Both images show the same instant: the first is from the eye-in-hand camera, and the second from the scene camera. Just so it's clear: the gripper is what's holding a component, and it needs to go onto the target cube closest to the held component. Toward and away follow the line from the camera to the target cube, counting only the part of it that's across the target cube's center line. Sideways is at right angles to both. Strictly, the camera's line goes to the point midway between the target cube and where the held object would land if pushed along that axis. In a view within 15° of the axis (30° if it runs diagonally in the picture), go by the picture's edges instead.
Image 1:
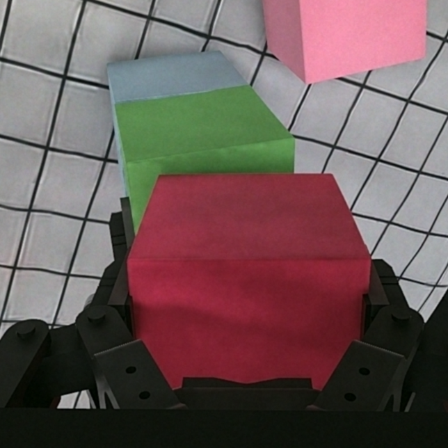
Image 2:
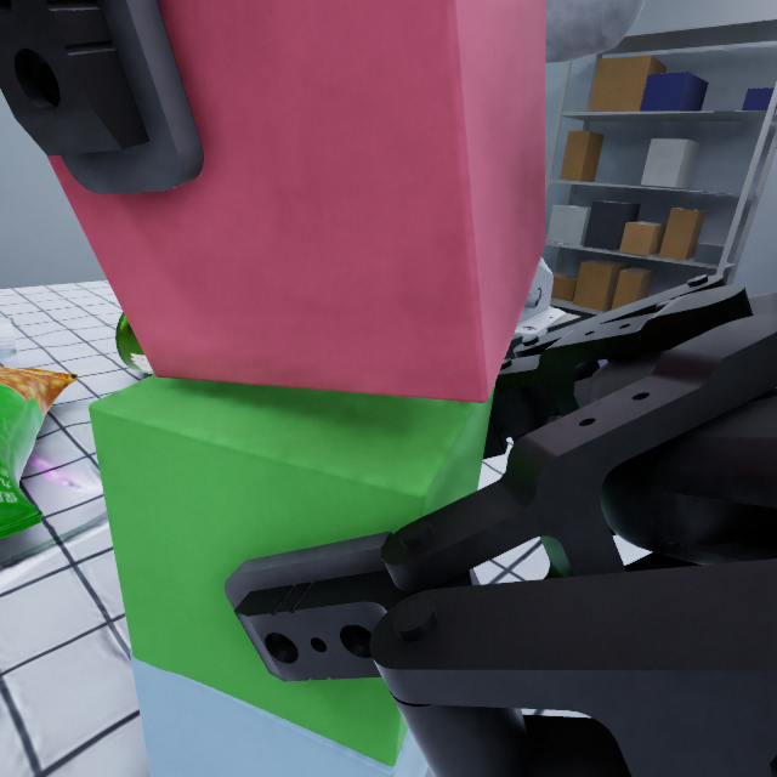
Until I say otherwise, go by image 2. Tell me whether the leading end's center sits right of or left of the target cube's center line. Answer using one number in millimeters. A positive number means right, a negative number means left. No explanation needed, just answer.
9.5
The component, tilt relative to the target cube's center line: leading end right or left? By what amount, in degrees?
right, 15°
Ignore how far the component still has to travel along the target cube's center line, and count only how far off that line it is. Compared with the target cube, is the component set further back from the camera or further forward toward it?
Further back
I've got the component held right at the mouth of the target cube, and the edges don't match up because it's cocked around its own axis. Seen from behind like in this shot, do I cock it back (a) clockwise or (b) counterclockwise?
b
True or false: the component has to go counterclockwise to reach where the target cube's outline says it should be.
True.
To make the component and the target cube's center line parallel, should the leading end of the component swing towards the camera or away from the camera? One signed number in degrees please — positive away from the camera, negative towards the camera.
-10
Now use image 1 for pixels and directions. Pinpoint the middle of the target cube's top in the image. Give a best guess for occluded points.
(217, 220)
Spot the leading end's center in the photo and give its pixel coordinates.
(245, 251)
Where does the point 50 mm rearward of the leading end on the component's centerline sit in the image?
(246, 319)
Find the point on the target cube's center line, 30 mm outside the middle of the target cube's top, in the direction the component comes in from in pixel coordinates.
(234, 261)
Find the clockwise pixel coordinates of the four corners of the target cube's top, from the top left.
(125, 162), (296, 137), (293, 268), (144, 296)
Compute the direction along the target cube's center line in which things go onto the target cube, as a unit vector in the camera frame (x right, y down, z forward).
[-0.22, -0.46, 0.86]
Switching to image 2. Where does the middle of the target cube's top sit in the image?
(327, 376)
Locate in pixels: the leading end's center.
(371, 305)
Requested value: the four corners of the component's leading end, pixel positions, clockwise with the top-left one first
(154, 379), (313, 254), (549, 244), (487, 408)
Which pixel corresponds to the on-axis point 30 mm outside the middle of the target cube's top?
(331, 246)
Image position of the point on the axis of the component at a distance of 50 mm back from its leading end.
(317, 53)
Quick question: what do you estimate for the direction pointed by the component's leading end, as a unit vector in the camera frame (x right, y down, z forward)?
[0.18, 0.82, 0.54]
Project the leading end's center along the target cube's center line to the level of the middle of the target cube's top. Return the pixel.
(367, 371)
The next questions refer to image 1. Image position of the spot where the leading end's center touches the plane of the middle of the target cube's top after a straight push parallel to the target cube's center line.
(235, 229)
